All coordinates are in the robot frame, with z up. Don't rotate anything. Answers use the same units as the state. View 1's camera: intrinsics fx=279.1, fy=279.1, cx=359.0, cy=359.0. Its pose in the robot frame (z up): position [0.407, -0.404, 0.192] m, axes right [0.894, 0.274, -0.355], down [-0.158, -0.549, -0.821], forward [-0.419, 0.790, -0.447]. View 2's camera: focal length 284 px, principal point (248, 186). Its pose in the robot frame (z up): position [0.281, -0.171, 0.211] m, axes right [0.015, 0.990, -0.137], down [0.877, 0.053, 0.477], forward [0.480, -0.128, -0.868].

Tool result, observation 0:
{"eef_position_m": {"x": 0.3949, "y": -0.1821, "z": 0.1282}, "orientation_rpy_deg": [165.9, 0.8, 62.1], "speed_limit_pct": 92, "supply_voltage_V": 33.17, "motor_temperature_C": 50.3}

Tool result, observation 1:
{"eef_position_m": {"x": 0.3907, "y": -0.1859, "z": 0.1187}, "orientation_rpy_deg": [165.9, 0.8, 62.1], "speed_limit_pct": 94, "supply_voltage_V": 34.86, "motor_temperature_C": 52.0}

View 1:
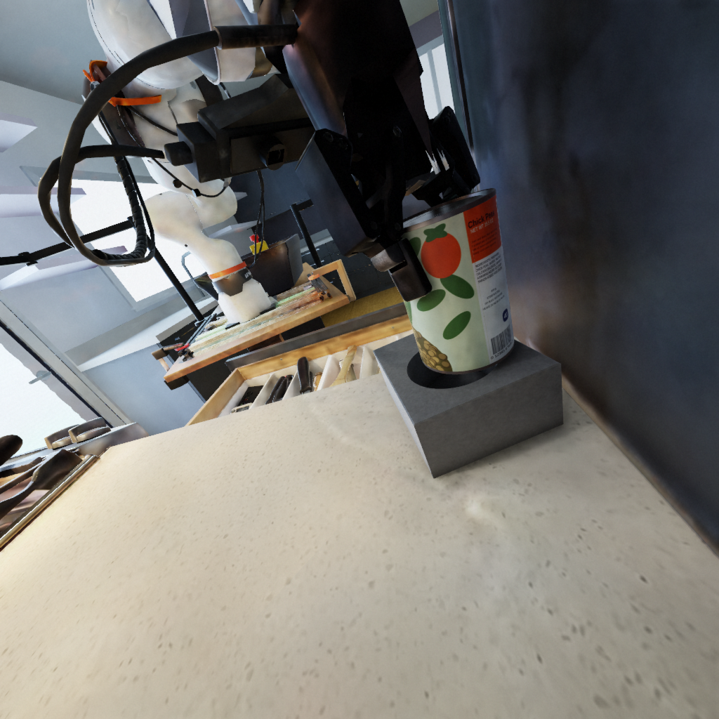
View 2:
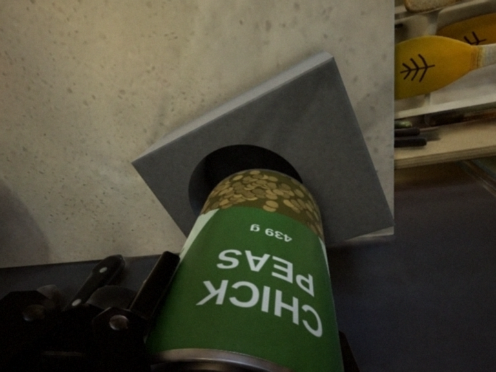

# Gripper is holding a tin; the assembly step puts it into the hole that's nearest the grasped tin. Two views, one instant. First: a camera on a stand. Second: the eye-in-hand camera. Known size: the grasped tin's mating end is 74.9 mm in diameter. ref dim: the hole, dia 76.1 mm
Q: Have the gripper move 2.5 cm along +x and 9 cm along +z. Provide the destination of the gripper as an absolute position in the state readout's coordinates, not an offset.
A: {"x": 0.4157, "y": -0.1859, "z": 0.2087}

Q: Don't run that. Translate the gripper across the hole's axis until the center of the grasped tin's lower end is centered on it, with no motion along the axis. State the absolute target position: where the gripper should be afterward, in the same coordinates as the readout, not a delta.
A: {"x": 0.3781, "y": -0.1963, "z": 0.1187}

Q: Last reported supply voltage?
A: 34.86 V
